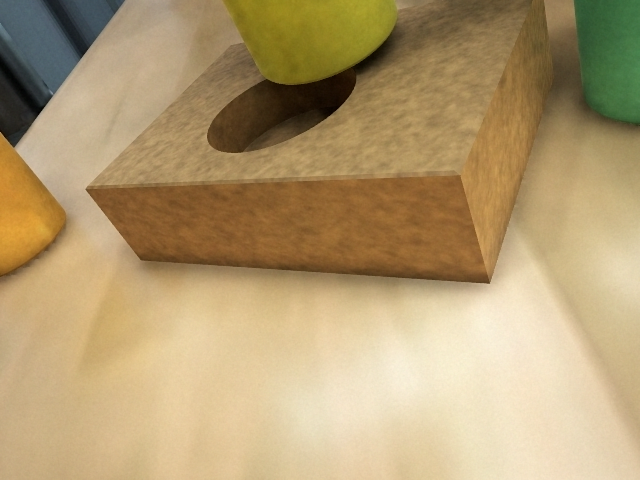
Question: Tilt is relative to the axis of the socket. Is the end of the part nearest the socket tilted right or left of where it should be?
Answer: right

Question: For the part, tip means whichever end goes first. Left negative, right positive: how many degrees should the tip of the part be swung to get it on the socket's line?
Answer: -2.1°

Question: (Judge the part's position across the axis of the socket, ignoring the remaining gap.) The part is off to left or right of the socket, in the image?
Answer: Right

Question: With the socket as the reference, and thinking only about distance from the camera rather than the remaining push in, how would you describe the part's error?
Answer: Further from the camera than the target

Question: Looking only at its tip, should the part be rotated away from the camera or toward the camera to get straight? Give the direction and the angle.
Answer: Toward the camera, 7.4°

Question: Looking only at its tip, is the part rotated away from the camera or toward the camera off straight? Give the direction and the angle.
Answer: Away from the camera, 7.4°
